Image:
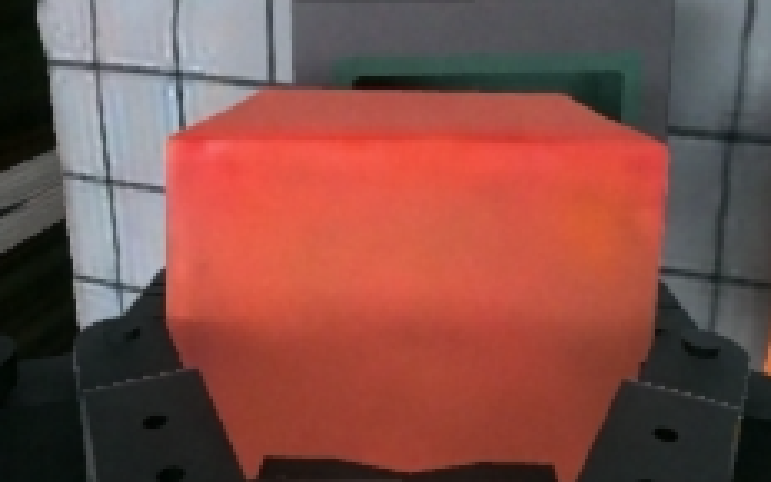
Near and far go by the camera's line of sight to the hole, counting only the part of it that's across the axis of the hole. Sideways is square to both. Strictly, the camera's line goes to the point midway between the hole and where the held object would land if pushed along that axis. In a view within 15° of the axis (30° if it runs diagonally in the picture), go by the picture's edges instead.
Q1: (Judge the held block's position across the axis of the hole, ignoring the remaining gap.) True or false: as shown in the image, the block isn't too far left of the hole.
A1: False

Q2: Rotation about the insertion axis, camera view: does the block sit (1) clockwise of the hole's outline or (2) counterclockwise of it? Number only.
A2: 1

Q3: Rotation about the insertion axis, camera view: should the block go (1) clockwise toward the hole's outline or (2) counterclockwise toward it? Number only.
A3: 2

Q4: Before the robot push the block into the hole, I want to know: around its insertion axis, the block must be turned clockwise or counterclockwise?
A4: Counterclockwise

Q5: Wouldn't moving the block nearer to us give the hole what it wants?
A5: No

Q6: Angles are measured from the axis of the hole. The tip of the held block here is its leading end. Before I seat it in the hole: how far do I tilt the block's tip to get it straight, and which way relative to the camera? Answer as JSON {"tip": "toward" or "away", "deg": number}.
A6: {"tip": "toward", "deg": 7}

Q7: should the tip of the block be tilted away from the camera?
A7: no

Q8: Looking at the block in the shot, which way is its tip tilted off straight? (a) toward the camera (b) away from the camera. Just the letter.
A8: b

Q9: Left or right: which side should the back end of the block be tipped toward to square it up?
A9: Right

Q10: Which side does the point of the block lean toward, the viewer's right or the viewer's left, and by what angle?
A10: The viewer's right, 5°
